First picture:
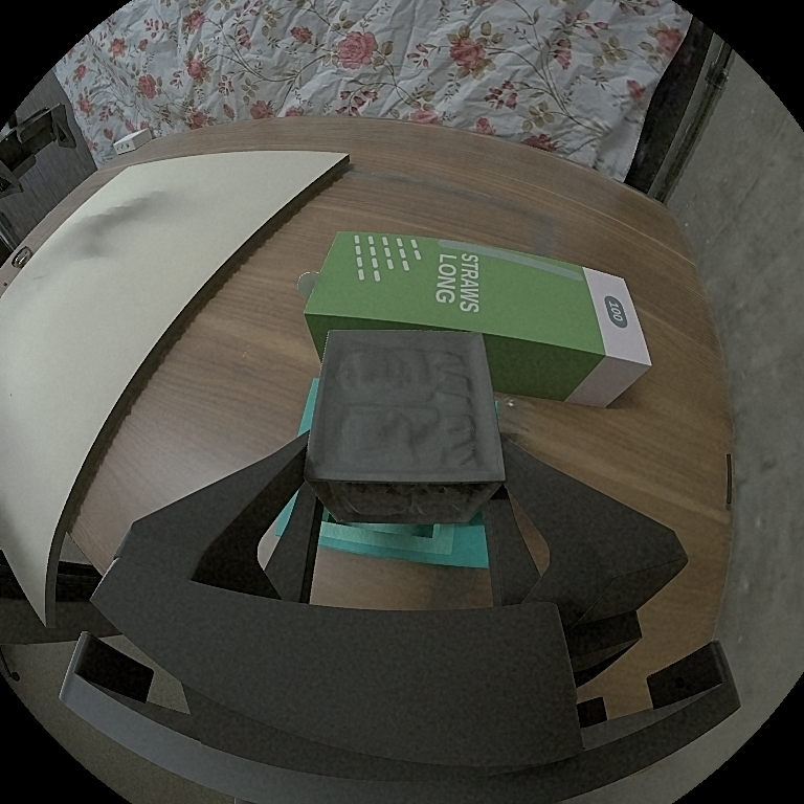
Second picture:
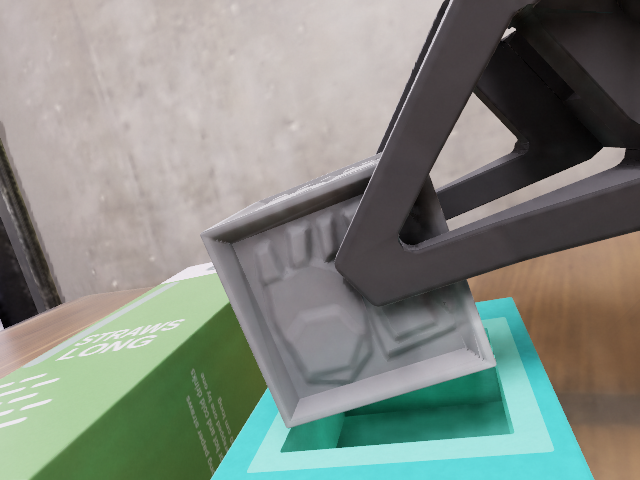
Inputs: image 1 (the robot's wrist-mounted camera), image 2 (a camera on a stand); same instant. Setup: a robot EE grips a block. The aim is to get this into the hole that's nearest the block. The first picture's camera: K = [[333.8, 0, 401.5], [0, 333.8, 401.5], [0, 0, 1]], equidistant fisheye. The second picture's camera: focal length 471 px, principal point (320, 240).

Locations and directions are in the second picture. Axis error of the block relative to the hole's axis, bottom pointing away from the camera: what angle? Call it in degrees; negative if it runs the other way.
0

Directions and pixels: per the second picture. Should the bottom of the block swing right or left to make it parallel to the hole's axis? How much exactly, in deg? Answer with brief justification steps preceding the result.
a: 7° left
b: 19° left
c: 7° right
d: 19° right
Bottom at (384, 350)
50 mm back along its center line: (322, 193)
If it were straight, that would be at (343, 186)
The difference has a component of 22.3 px left
At about 3.61 px/mm, that's 22.3 / 3.61 = 6.2 mm
Its tail end leans asin(6.2 / 50) = 7° that way, so its bottom points right
Final answer: a

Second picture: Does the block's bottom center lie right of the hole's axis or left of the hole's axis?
Left

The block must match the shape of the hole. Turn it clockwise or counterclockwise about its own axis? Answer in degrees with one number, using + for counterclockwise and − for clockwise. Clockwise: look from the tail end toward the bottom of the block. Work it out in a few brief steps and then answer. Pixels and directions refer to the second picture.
Across its bottom, its midline runs from (301, 377) to (473, 322)
Matched to the hole, that would run from (303, 371) to (475, 327)
So it's rolled about 7° counterclockwise
Final answer: -7

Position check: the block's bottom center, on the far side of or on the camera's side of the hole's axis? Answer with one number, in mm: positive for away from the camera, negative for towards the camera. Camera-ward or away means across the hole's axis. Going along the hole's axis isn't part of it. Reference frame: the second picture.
7.9

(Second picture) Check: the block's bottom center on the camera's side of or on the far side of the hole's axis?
Far side
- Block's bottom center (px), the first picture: (402, 463)
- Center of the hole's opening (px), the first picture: (385, 471)
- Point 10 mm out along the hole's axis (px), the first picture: (384, 465)
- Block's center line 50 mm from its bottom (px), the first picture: (405, 400)
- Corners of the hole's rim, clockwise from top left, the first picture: (338, 408), (450, 423), (438, 538), (315, 519)
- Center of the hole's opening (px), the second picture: (397, 381)
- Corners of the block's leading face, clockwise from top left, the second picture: (312, 340), (457, 292), (498, 367), (286, 430)
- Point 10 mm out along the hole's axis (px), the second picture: (389, 349)
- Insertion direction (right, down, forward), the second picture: [0.25, 0.95, 0.18]
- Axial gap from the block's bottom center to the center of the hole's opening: 6.2 mm
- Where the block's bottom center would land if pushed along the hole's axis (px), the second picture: (389, 369)
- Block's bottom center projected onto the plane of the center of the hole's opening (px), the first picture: (402, 467)
